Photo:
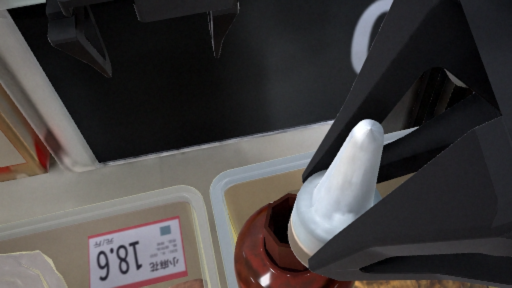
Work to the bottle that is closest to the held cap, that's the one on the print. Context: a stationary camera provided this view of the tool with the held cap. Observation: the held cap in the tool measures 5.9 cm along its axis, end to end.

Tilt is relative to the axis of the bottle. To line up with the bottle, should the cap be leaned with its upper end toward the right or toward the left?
Its upper end should be leaned toward the left.
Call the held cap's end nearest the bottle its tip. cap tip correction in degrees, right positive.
6
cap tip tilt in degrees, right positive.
-6
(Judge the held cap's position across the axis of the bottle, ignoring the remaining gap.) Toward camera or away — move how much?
6.9 mm away from the camera.
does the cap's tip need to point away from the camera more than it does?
yes
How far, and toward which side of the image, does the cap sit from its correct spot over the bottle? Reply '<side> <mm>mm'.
right 11.8mm
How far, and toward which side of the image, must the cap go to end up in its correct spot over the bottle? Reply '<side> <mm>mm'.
left 11.8mm
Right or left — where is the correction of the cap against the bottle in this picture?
Left
